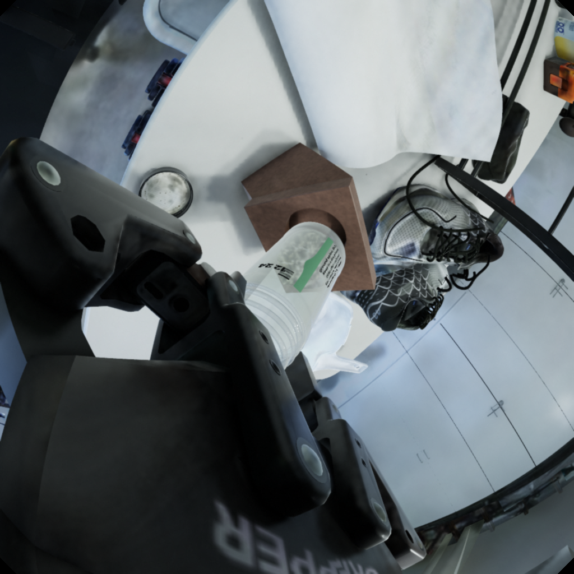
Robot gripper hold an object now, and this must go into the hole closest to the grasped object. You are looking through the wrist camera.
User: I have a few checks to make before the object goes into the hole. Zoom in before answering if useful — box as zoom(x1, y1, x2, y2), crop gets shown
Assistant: zoom(210, 190, 420, 400)
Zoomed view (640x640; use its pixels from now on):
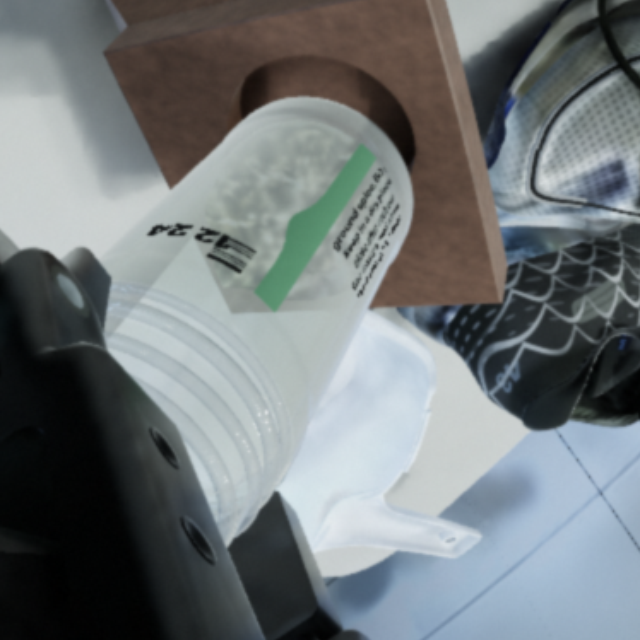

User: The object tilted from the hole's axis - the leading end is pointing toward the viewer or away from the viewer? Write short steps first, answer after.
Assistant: If it were straight, the object would be seen about 40° from end-on
It's seen about 32° from end-on
Its tail end leans 40 - 32 = 8° toward the viewer, so its leading end points away from the viewer
Answer: Away

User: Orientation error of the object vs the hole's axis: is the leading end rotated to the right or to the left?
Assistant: Right

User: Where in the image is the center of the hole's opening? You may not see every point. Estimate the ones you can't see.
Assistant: x=319, y=140

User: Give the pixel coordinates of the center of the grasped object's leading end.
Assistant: x=316, y=189

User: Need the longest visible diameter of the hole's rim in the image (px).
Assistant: 194 px

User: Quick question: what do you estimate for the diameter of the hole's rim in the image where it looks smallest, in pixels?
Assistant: 154 px

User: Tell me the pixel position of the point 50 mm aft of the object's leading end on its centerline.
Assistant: x=234, y=299

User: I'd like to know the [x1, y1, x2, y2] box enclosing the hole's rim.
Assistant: [227, 55, 415, 216]

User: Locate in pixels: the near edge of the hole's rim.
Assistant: x=351, y=64

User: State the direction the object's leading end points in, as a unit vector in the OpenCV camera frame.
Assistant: [0.39, -0.52, 0.76]

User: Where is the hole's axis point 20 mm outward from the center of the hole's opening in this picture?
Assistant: x=298, y=186

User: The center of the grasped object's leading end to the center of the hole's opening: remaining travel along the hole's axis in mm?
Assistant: 18.1 mm

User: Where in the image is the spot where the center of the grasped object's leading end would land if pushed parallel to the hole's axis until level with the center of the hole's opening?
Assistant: x=334, y=147

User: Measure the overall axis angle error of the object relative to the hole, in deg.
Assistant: 11 degrees
